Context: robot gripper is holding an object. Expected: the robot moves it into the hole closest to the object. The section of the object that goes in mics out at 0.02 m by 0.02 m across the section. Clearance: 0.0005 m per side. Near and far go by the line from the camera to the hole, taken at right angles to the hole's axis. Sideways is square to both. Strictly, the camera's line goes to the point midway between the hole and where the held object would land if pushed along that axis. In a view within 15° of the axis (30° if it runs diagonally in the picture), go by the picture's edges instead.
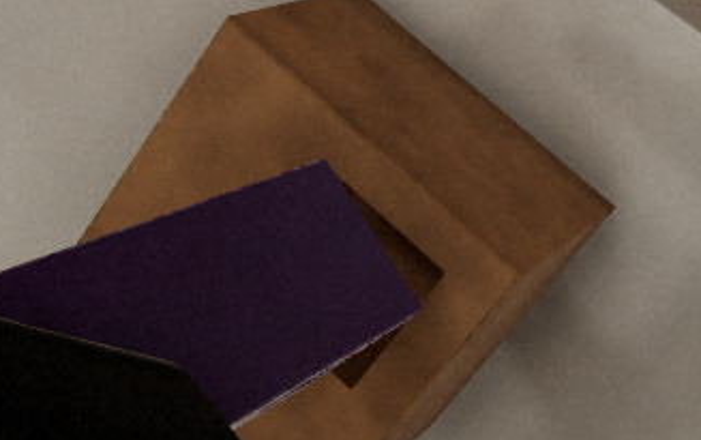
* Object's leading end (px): (316, 273)
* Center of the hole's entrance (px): (335, 275)
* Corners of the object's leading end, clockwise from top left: (214, 245), (331, 159), (425, 304), (301, 385)
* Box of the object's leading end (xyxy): [214, 159, 425, 385]
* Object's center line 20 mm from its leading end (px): (231, 314)
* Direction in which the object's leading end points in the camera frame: [0.51, -0.11, 0.85]
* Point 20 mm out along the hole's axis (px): (261, 317)
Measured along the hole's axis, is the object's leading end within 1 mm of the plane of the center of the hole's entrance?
No
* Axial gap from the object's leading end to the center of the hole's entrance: 16.8 mm
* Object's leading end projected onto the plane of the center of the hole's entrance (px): (375, 241)
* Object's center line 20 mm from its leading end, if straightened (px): (233, 319)
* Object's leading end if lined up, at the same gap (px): (274, 310)
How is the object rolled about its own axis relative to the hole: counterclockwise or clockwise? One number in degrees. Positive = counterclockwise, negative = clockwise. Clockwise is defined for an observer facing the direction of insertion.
-15.9
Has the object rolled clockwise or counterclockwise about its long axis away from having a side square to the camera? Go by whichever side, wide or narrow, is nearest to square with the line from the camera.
Counterclockwise
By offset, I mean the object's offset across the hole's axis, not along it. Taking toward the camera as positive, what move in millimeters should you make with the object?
-7.3 mm
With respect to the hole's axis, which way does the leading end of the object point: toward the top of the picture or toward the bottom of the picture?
Down
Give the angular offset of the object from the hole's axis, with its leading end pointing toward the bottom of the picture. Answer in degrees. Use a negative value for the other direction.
1.5
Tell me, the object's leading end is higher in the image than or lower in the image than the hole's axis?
Higher
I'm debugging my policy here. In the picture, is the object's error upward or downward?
Upward
